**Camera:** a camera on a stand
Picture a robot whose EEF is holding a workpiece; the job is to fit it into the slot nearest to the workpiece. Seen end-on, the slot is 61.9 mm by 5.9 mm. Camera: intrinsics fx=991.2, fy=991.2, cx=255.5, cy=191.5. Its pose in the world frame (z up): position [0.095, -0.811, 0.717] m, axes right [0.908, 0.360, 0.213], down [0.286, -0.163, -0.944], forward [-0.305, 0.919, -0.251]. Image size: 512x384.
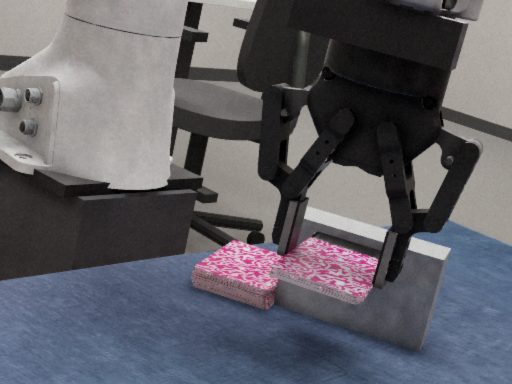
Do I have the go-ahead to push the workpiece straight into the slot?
Yes. It's lined up and straight, so guide it straight in.
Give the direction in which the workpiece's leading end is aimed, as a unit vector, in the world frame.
[-0.05, 1.00, -0.01]
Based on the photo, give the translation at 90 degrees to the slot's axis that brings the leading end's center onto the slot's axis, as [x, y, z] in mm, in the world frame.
[-0.2, 0.0, -0.5]
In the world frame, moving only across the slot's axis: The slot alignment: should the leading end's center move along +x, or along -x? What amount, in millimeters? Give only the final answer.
0 mm
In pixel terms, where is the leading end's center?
[348, 252]
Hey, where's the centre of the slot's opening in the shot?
[354, 246]
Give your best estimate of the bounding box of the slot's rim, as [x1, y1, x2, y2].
[311, 231, 397, 261]
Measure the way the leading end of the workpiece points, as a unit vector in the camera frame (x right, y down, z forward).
[0.31, -0.17, 0.93]
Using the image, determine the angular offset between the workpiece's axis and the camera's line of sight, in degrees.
19
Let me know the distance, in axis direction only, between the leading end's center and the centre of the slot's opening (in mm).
20
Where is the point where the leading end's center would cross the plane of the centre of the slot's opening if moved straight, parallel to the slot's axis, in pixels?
[354, 245]
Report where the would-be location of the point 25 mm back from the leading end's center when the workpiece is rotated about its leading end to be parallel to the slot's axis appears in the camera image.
[339, 261]
